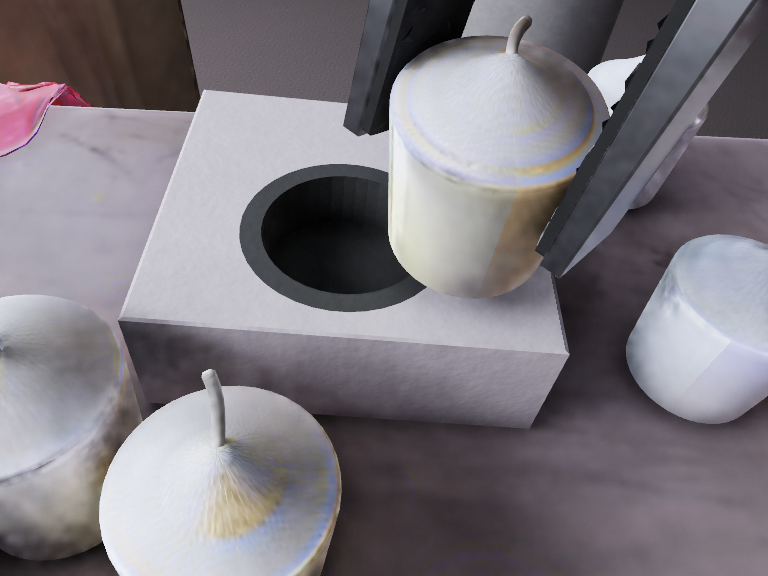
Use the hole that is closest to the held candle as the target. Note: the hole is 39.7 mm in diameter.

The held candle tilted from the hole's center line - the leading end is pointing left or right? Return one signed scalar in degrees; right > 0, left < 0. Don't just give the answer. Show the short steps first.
Leading end at (465, 236)
30 mm back along its center line: (489, 138)
If it were straight, that would be at (495, 122)
The difference has a component of 5.4 px left
At about 5.47 px/mm, that's 5.4 / 5.47 = 1.0 mm
Its upper end leans asin(1.0 / 30) = 2° that way, so its leading end points right
So: +2

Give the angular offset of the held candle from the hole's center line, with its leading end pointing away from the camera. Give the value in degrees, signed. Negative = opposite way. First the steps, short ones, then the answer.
If it were straight, the held candle would be seen about 47° from end-on
It's seen about 38° from end-on
Its upper end leans 47 - 38 = 9° towards the camera, so its leading end points away from the camera
So: +9

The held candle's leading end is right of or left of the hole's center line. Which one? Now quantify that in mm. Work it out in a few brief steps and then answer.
Leading end at (465, 236), hole at (345, 230)
Gap along the axis ≈ 9.5 mm
Pushed straight in, it lands at (457, 266)
Its miss has a component of 115.8 px right
Scale that way ≈ 4.25 px/mm
Offset = 115.8 / 4.25 = 27.2 mm
So: right, 27.2 mm

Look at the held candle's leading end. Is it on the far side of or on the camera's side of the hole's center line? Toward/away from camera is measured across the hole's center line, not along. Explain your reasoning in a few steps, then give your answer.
Leading end at (465, 236), hole at (345, 230)
Gap along the axis ≈ 9.5 mm
Pushed straight in, it lands at (457, 266)
Its miss has a component of 17.5 px towards the camera
Scale that way ≈ 3.02 px/mm
Offset = 17.5 / 3.02 = 5.8 mm
So: camera's side

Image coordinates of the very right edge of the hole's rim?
(428, 243)

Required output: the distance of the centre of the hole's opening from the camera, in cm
15.4 cm

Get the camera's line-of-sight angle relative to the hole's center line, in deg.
46°

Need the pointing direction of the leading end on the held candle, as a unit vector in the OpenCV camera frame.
[-0.04, 0.53, 0.85]
